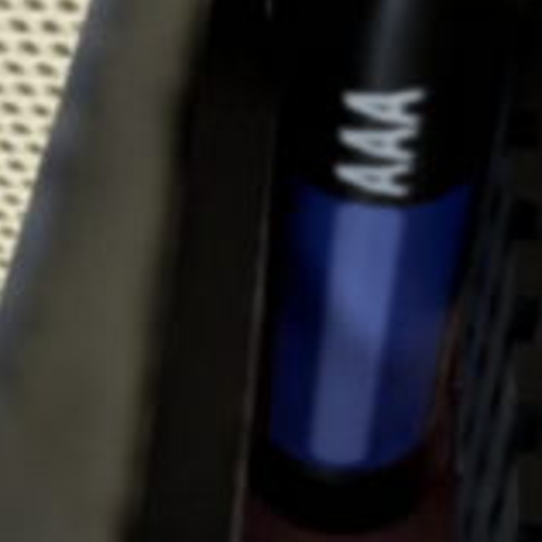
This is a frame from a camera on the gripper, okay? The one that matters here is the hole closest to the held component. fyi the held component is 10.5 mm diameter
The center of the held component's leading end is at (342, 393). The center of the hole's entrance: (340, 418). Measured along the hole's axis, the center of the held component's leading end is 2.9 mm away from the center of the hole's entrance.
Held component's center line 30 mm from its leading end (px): (386, 63)
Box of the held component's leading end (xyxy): [244, 303, 440, 489]
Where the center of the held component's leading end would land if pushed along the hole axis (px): (335, 416)
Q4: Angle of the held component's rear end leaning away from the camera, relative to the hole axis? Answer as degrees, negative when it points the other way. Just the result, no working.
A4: 1
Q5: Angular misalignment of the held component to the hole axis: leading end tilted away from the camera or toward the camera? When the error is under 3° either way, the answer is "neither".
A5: neither
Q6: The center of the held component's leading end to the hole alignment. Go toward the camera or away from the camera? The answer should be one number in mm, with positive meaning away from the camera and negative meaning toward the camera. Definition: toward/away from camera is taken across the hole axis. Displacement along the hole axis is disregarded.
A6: 0
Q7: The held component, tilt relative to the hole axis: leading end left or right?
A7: Right
